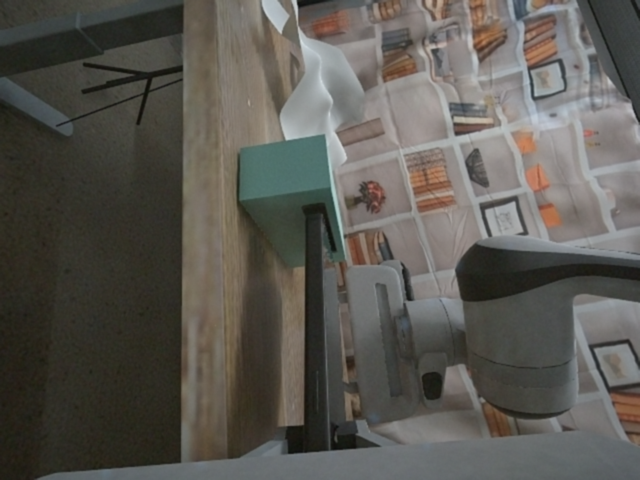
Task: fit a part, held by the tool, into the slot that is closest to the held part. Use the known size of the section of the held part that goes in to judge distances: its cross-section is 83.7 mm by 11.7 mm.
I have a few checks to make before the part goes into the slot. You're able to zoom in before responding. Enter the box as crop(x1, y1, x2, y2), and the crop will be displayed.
crop(150, 90, 540, 480)
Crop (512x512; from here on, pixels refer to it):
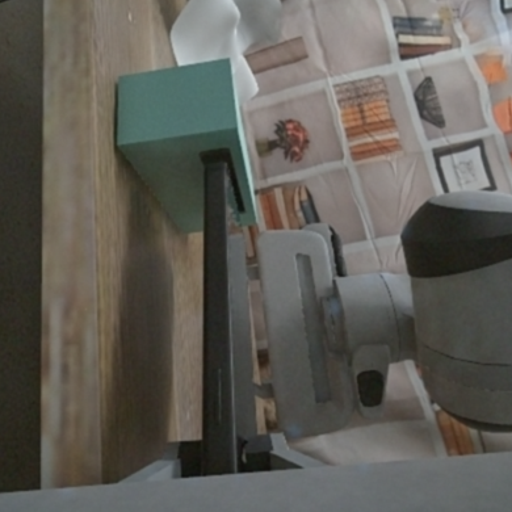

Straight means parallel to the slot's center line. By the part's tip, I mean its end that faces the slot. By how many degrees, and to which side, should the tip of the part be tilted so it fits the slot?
3° to the left

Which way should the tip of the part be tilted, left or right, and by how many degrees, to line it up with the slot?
Left, 3 degrees

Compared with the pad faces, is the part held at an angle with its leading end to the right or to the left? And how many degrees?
2° right
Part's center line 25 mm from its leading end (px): [228, 238]

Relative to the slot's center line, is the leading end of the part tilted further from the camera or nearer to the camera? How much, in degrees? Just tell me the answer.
15° further

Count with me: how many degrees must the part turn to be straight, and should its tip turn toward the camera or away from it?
15 degrees, toward the camera.
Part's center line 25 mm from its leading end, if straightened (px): [230, 243]

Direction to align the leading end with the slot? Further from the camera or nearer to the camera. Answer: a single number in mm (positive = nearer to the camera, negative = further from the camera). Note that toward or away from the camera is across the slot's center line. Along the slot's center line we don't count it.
-3.0

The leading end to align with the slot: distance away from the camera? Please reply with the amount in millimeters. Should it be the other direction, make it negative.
3.0
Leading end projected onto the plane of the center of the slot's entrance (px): [225, 185]
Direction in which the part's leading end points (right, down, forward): [-0.02, -0.79, 0.61]
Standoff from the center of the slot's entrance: 10.8 mm

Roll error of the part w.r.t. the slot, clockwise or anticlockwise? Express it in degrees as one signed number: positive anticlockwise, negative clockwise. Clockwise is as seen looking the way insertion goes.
0

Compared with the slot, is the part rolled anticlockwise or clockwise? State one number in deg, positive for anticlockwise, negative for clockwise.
0
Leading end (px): [226, 202]
